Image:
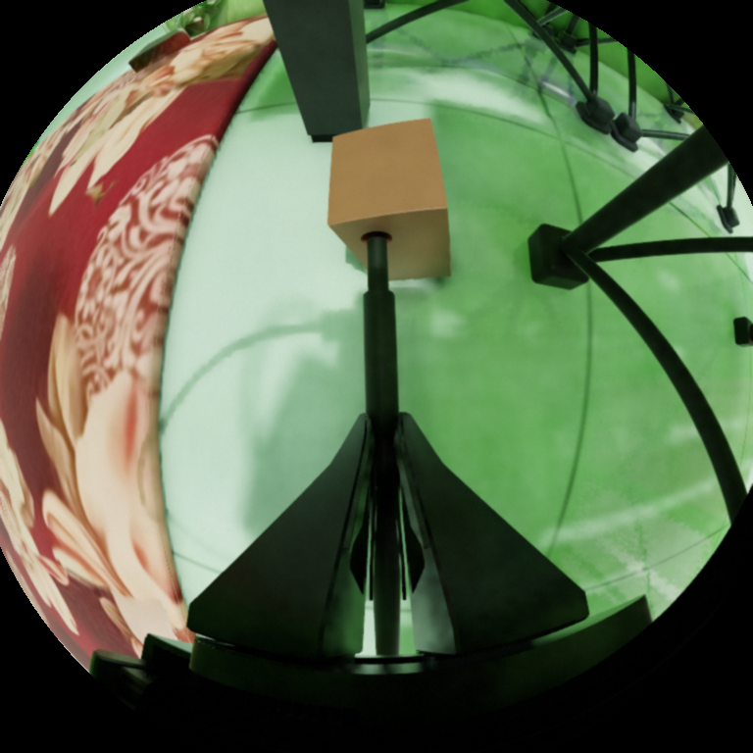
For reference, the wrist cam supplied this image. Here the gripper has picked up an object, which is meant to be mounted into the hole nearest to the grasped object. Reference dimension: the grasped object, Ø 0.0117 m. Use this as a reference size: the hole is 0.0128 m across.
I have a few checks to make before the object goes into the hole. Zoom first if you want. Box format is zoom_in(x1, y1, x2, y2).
zoom_in(310, 180, 460, 330)
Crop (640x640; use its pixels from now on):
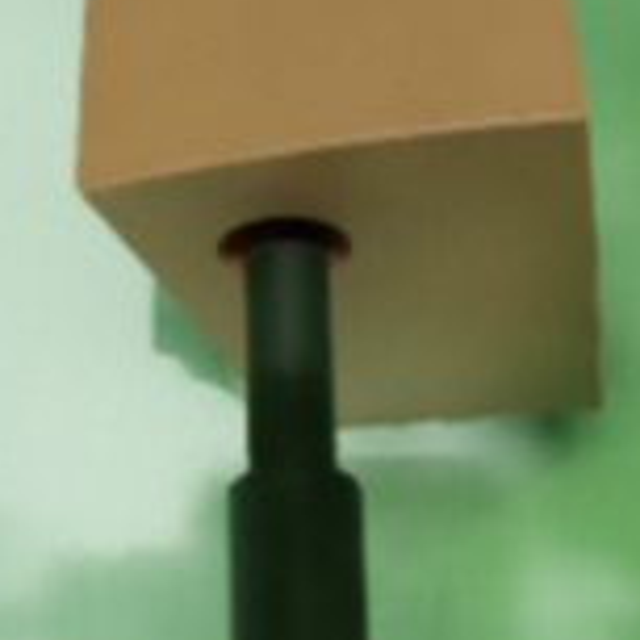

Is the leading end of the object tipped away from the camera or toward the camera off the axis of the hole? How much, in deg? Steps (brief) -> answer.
Leading end at (285, 256)
20 mm back along its center line: (292, 456)
If it were straight, that would be at (291, 459)
The difference has a component of 2.3 px toward the camera
At about 3.63 px/mm, that's 2.3 / 3.63 = 0.6 mm
Its rear end leans asin(0.6 / 20) = 2° that way, so its leading end points away from the camera
Answer: away, 2°

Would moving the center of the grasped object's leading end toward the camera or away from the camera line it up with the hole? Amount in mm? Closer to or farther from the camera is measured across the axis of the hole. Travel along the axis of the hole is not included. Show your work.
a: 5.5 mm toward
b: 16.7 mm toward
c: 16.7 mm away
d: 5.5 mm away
Leading end at (285, 256), hole at (284, 248)
Gap along the axis ≈ 3.8 mm
Pushed straight in, it lands at (284, 221)
Its miss has a component of 27.1 px toward the camera
Scale that way ≈ 4.97 px/mm
Offset = 27.1 / 4.97 = 5.5 mm
Answer: d

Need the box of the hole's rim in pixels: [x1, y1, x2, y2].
[217, 216, 352, 278]

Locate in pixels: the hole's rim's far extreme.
(285, 278)

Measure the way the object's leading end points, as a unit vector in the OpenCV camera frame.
[-0.03, -1.00, 0.04]
